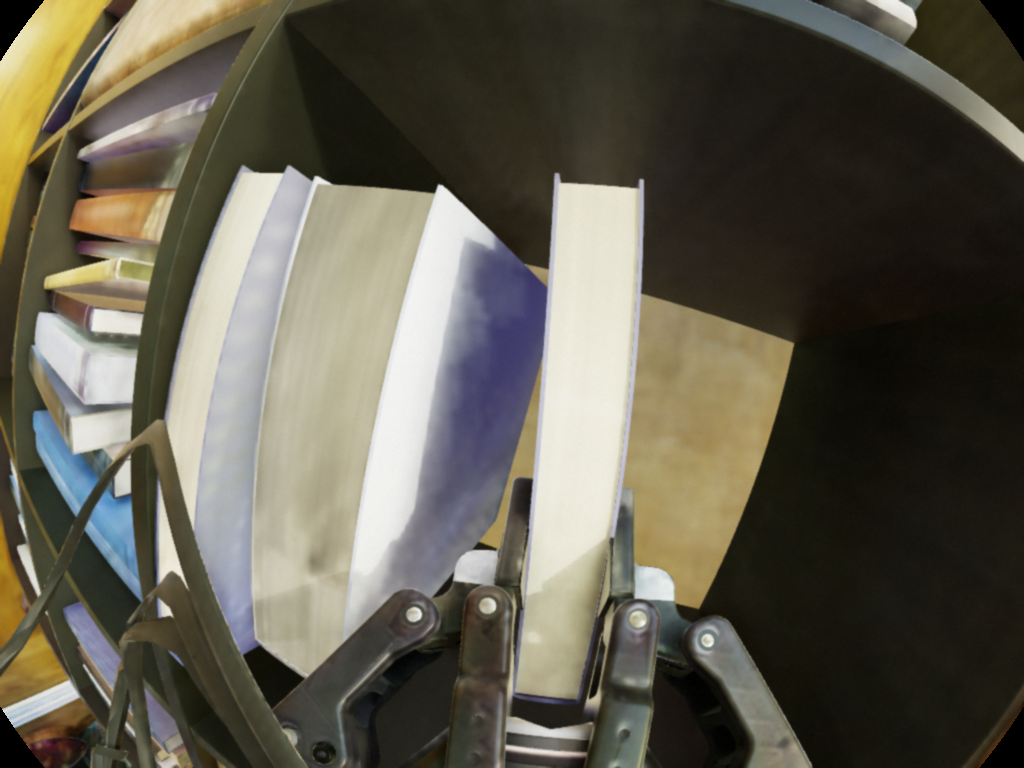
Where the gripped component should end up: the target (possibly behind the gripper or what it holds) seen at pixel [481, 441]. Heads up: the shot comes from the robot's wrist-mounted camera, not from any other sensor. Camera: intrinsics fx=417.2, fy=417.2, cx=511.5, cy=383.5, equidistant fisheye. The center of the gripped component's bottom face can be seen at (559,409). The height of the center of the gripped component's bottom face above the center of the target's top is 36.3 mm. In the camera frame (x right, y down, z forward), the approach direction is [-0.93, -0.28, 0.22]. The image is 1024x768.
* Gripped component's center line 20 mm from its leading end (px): (596,412)
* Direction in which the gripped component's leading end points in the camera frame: [-0.98, -0.09, 0.16]
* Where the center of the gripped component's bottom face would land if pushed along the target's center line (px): (497,390)
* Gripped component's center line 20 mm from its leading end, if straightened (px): (594,420)

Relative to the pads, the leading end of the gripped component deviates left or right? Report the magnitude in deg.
Left, 88.0 degrees

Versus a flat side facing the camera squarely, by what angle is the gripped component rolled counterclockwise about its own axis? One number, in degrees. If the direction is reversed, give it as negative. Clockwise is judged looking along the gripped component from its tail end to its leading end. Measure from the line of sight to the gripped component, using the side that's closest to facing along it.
10.2

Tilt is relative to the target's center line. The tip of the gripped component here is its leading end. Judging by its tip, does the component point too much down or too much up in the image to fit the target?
down

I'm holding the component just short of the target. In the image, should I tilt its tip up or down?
Up

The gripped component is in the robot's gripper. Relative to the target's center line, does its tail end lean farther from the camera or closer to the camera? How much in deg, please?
Farther, 2.2 degrees

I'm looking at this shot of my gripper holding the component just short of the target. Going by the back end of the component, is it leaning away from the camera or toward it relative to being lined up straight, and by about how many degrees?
Away from the camera, 2.2°

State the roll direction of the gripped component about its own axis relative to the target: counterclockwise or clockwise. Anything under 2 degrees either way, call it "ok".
Counterclockwise
